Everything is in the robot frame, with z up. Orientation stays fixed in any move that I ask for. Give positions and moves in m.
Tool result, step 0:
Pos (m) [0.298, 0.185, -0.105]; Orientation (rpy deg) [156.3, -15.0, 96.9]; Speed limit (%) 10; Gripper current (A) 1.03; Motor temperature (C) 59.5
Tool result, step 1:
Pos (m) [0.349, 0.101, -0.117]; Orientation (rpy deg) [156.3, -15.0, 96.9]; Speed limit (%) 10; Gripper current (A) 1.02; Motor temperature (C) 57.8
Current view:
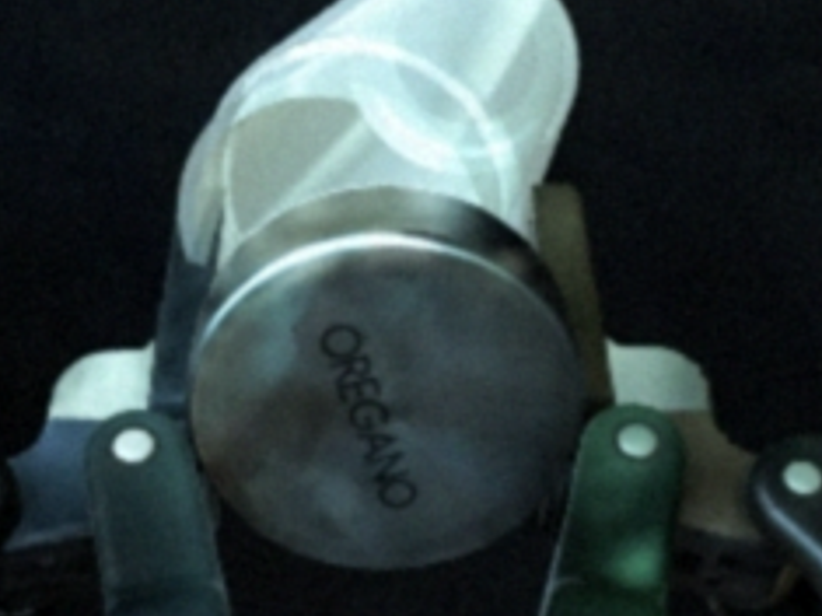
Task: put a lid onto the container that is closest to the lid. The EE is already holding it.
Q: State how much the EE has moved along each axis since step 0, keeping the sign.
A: [0.051, -0.084, -0.012]
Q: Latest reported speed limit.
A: 10%
